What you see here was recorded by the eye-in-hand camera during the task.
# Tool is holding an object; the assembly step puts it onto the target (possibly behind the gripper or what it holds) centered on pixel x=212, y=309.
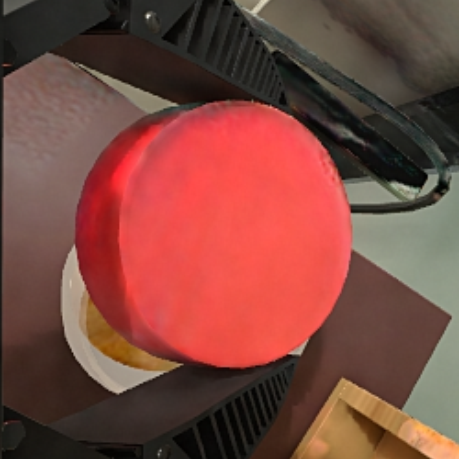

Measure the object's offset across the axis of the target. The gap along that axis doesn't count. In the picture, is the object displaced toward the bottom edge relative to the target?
No
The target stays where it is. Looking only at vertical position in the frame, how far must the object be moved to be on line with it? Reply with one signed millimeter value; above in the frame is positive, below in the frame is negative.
-23.8 mm
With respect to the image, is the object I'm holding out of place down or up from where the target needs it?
up
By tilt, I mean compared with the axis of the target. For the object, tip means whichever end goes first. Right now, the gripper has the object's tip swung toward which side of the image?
Left
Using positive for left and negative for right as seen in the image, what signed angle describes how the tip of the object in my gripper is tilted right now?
25°
